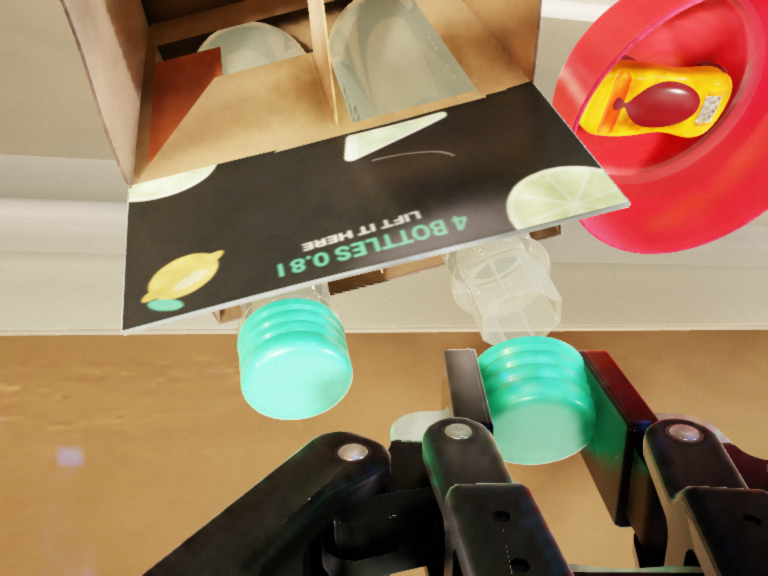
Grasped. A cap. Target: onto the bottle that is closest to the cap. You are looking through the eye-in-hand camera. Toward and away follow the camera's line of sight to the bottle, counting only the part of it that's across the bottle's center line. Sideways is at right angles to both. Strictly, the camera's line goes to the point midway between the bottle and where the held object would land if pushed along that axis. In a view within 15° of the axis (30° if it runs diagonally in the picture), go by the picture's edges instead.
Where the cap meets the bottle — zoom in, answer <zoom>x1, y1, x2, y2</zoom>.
<zoom>400, 240, 620, 460</zoom>
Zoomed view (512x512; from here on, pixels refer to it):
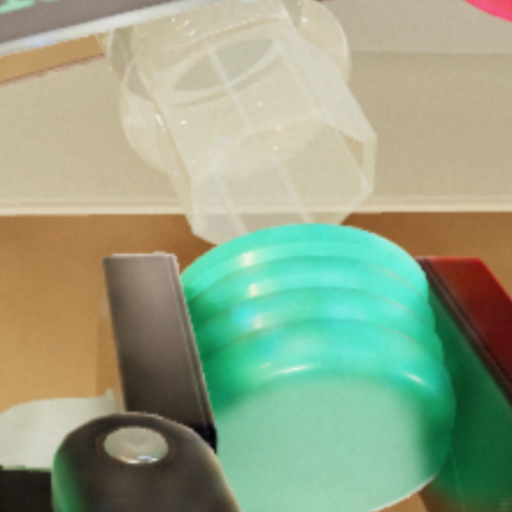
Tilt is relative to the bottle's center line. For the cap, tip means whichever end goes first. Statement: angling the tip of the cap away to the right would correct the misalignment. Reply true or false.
false
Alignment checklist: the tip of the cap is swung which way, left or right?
right
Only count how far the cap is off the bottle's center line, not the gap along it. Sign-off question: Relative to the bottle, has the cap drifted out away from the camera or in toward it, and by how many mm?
Out away from the camera, 2.8 mm
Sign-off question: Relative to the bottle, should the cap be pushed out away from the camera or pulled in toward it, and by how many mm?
In toward the camera, 2.8 mm
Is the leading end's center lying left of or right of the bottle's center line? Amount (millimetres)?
left, 4.4 mm
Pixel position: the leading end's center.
[293, 307]
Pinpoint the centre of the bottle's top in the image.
[284, 185]
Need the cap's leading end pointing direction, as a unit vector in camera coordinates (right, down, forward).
[0.01, -0.70, 0.72]
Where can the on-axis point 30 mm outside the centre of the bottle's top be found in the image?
[399, 416]
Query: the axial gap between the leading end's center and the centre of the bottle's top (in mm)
12.2 mm
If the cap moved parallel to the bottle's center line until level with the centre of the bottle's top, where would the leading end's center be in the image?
[252, 220]
